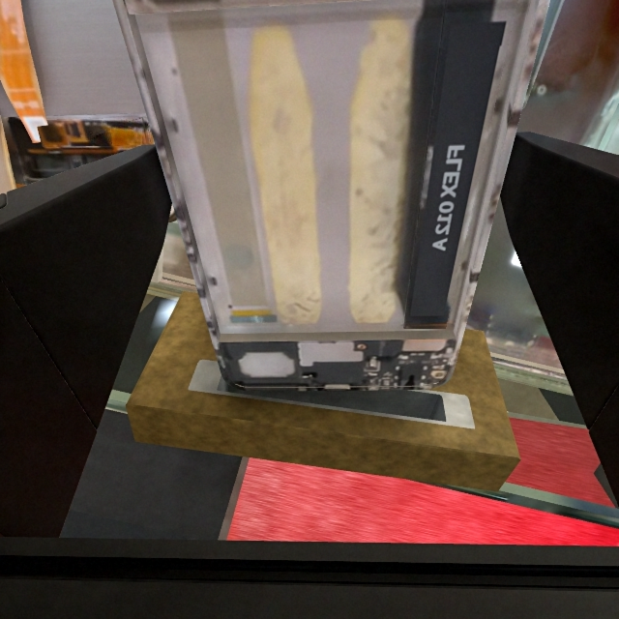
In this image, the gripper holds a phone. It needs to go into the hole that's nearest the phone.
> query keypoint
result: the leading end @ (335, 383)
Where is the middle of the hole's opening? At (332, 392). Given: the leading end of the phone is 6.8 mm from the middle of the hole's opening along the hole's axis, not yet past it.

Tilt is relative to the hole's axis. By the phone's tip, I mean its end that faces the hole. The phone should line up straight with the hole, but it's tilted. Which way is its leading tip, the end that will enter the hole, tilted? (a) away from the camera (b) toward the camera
a
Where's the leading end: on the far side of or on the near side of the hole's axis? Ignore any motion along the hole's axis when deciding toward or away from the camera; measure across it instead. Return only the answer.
Near side
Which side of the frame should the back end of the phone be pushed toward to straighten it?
Right
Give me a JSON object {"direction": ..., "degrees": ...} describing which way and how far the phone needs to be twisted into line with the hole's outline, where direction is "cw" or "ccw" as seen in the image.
{"direction": "cw", "degrees": 4}
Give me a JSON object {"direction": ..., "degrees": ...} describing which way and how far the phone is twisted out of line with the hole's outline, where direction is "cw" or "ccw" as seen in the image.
{"direction": "ccw", "degrees": 4}
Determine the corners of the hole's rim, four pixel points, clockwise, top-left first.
(224, 365), (442, 394), (446, 421), (216, 390)
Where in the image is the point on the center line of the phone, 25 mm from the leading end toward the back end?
(333, 326)
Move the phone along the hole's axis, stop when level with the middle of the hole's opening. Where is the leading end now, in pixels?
(332, 397)
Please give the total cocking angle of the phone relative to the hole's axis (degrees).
9
